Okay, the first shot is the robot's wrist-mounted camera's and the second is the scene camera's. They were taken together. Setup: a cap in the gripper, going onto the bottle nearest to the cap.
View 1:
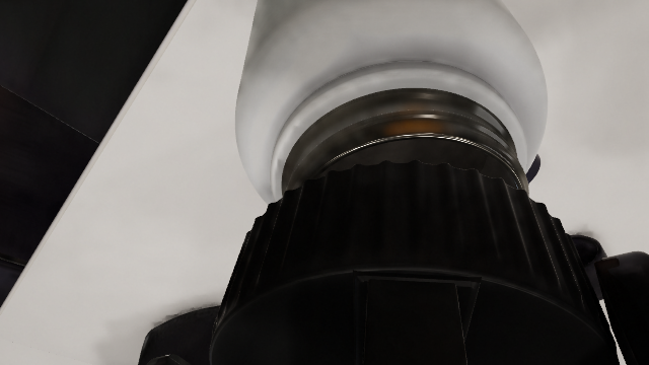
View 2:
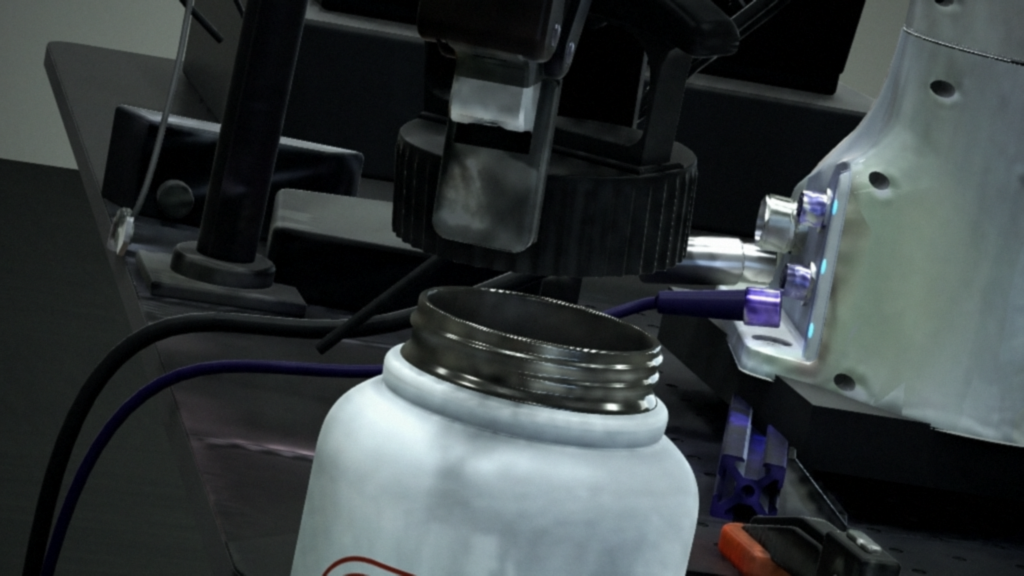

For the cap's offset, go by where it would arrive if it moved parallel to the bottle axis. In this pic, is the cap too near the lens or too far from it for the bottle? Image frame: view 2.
Too near
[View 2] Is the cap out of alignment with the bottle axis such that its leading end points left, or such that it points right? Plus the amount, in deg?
6° right
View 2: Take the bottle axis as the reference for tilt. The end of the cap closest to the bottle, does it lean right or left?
It leans right.
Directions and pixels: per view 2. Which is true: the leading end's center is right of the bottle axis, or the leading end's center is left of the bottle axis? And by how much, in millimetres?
4.2 mm left
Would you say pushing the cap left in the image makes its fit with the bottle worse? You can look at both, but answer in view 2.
Yes
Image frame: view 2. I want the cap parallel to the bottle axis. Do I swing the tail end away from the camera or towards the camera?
away
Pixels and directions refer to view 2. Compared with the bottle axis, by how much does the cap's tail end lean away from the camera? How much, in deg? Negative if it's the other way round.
-4
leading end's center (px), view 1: [400, 285]
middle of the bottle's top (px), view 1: [405, 228]
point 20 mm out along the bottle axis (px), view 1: [419, 300]
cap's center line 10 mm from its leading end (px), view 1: [401, 327]
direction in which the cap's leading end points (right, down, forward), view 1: [0.10, -0.65, 0.75]
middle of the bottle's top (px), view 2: [541, 318]
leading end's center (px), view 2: [539, 241]
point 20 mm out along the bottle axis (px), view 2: [559, 234]
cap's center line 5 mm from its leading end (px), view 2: [541, 220]
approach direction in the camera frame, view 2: [-0.21, 0.96, 0.18]
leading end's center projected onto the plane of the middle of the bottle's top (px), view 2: [523, 315]
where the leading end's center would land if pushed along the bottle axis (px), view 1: [390, 222]
